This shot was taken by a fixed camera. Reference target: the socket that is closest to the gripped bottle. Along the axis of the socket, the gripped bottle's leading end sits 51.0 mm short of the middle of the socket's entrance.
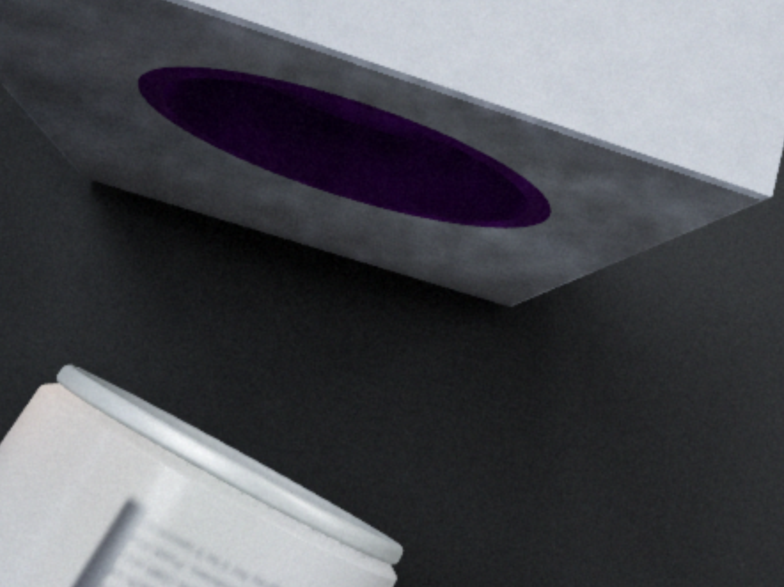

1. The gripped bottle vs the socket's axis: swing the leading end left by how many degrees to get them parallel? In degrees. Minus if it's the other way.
+13.4
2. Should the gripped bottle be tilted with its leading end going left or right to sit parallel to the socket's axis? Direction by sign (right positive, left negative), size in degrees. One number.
-13.4
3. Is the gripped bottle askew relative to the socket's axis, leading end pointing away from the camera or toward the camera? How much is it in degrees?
away, 1.6°
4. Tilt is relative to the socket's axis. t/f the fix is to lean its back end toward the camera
false
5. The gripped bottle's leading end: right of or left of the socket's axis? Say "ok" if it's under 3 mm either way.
ok
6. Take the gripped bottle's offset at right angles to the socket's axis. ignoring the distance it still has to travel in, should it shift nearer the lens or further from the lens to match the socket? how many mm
further from the lens, 6.3 mm
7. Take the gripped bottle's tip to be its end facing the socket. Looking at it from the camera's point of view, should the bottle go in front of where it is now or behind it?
behind
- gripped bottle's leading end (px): (239, 456)
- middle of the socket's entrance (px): (349, 158)
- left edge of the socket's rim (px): (163, 97)
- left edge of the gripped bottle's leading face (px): (68, 362)
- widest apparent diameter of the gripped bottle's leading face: 386 px
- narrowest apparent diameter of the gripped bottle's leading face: 11 px
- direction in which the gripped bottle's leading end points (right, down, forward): [0.46, -0.83, 0.32]
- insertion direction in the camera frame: [0.26, -0.93, 0.26]
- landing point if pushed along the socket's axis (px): (343, 147)
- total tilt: 13.5°
